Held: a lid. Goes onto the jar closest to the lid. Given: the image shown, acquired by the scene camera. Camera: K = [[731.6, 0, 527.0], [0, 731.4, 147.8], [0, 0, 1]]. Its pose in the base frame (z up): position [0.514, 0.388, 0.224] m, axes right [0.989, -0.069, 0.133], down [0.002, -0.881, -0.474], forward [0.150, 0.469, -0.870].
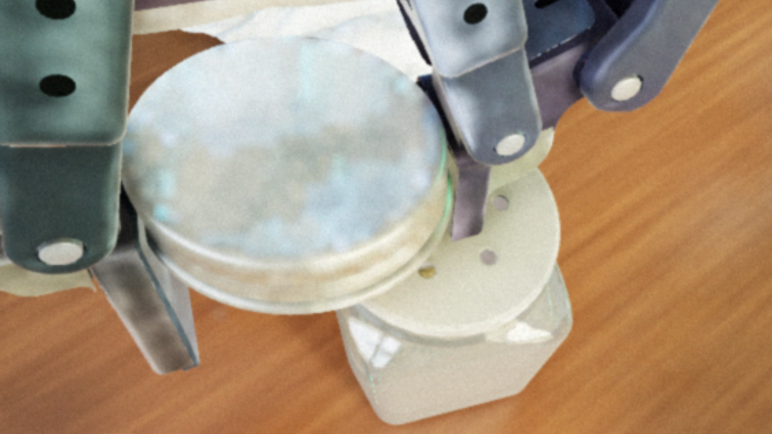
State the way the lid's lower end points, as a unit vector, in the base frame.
[0.00, -0.23, -0.97]
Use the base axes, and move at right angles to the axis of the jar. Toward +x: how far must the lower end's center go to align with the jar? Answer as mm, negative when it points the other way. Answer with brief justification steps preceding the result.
Move to the right ≈ 21.8 mm, along [0.99, 0.13, 0.00]
Move away from the viewer ≈ -2.7 mm, along [-0.13, 0.99, 0.00]
x: 21.8 × 0.99 + -2.7 × -0.13 = 21.9 mm
=> 21.9
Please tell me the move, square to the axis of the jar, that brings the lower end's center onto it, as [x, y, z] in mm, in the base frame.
[22.0, 0.2, 0.0]
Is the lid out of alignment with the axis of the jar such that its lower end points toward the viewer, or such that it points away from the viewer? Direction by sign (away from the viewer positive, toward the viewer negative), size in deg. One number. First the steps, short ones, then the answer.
If it were straight, the lid would be seen about 27° from end-on
It's seen about 40° from end-on
Its rear end leans 40 - 27 = 13° away from the viewer, so its lower end points toward the viewer
=> -13
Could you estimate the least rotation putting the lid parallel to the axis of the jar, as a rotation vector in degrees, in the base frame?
[13, 0, 0]
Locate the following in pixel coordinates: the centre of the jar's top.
(440, 214)
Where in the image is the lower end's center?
(300, 183)
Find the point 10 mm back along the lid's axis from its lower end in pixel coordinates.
(292, 140)
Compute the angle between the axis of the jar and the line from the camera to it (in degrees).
23 deg
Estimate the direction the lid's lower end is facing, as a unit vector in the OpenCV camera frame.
[-0.12, 0.67, 0.74]
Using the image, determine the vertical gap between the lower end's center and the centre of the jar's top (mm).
13.1 mm
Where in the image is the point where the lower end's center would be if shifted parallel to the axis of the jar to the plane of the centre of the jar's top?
(310, 216)
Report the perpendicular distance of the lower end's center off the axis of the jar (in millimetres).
22.0 mm
